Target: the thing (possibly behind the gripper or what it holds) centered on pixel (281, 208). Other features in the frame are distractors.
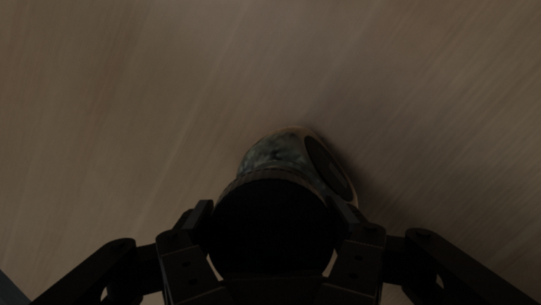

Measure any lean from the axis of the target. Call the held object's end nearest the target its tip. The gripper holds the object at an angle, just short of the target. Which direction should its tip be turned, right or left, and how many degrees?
Right, 20 degrees
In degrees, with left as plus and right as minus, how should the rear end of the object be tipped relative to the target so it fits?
+20°
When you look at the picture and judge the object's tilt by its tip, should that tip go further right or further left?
The tip should go further right.
